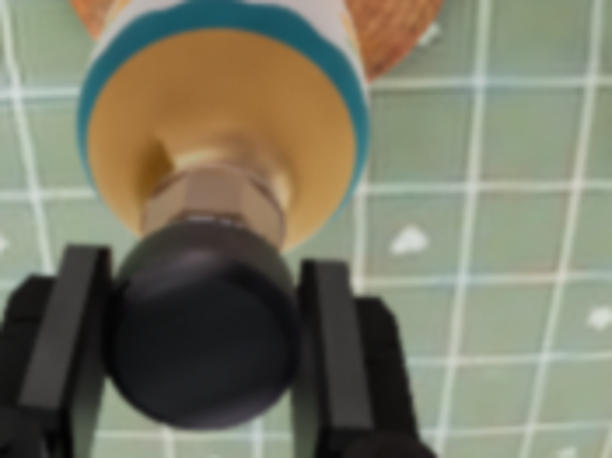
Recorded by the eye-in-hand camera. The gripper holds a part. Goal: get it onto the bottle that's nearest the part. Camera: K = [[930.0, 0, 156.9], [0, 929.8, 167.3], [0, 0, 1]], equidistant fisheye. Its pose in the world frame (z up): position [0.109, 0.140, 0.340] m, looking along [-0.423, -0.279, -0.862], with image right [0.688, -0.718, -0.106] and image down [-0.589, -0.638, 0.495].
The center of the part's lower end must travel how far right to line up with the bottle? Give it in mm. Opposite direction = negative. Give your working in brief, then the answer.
Leading end at (205, 298), bottle at (209, 268)
Gap along the axis ≈ 7.9 mm
Pushed straight on, it lands at (208, 269)
Its miss has a component of 1.5 px left
Scale that way ≈ 5.95 px/mm
Offset = 1.5 / 5.95 = 0.3 mm
Answer: +0.3

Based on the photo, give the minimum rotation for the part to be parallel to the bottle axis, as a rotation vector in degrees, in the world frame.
[6, -8, 0]

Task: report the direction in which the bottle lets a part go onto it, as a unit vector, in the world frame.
[0.00, 0.00, -1.00]

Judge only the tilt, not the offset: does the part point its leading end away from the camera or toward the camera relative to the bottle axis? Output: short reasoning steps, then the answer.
Leading end at (205, 298)
10 mm back along its center line: (202, 329)
If it were straight, that would be at (200, 338)
The difference has a component of 8.6 px toward the camera
At about 5.01 px/mm, that's 8.6 / 5.01 = 1.7 mm
Its rear end leans asin(1.7 / 10) = 10° that way, so its leading end points away from the camera
Answer: Away
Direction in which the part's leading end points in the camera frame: [0.09, -0.34, 0.94]
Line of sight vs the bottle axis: 36°
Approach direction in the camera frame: [0.11, -0.50, 0.86]
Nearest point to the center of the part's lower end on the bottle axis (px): (206, 297)
